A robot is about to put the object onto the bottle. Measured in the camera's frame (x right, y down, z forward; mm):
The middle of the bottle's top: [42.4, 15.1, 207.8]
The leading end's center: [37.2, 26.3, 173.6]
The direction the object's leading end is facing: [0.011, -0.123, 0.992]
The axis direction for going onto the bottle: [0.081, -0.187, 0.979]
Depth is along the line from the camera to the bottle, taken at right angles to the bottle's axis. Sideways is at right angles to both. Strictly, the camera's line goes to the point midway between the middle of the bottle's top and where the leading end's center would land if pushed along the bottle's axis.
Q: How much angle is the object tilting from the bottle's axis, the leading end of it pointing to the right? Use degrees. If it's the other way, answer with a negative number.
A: -5.2

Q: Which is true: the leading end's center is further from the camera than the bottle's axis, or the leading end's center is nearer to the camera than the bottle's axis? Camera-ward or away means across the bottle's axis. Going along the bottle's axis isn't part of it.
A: Further

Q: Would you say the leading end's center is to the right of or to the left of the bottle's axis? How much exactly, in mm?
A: Left, 4.0 mm

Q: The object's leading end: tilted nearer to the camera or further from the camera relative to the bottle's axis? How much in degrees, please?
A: Further, 1.8°
